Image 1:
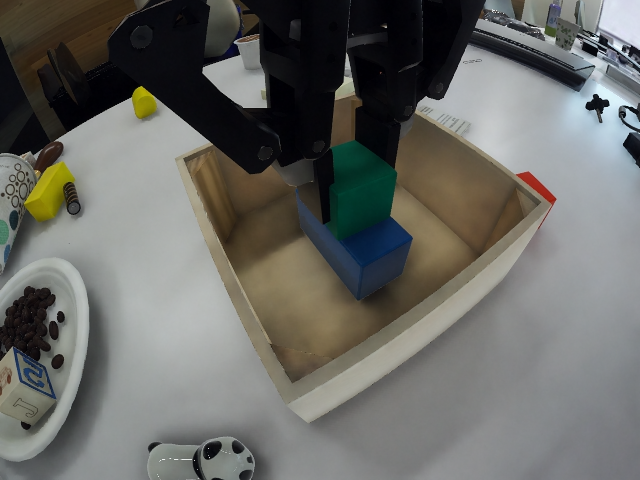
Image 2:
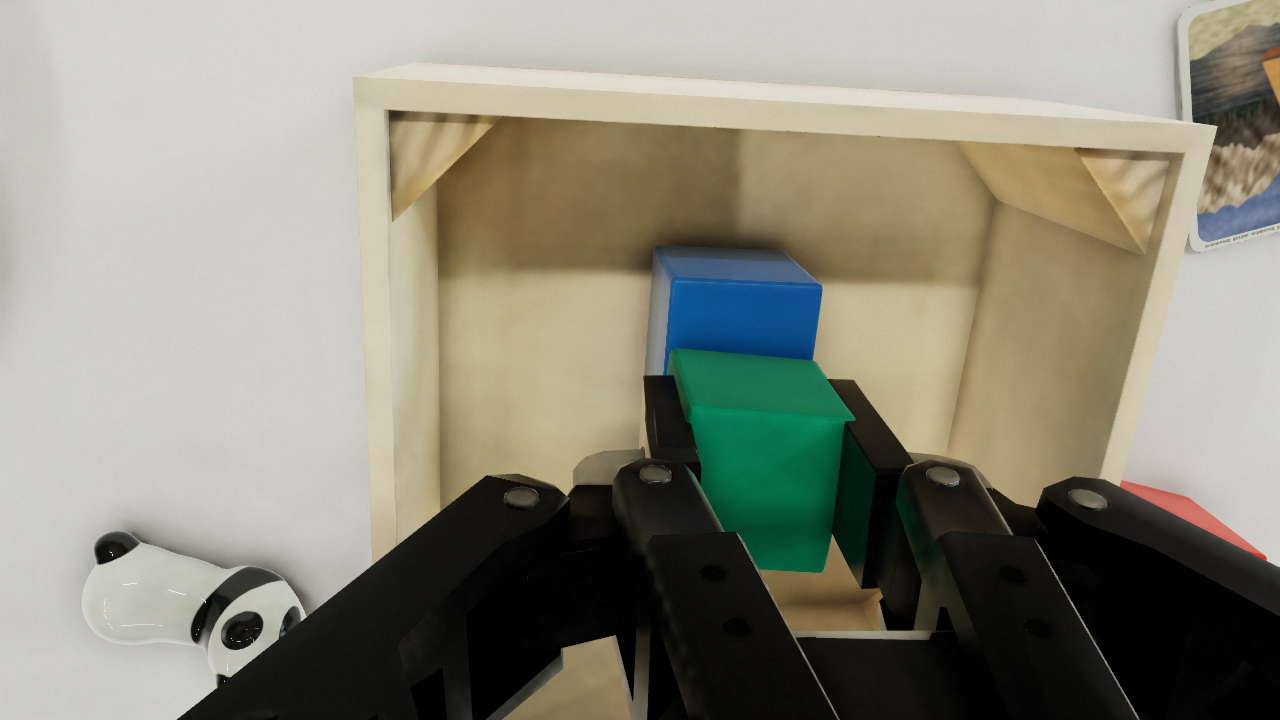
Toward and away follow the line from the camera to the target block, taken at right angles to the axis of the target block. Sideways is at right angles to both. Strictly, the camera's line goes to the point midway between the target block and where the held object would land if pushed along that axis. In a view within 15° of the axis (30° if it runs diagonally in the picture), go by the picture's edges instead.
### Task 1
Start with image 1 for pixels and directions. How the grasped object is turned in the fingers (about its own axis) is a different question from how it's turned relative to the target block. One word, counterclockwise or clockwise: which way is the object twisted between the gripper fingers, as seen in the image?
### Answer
clockwise

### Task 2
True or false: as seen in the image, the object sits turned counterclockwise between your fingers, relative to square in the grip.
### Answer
False

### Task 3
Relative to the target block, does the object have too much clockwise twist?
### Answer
Yes.

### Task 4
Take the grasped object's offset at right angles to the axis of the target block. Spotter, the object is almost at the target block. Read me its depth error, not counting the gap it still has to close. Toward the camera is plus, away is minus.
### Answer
-0.6 mm

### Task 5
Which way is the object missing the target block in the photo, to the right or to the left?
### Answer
It's missing it to the left.

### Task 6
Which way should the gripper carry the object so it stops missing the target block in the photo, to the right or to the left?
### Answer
It should carry it to the right.
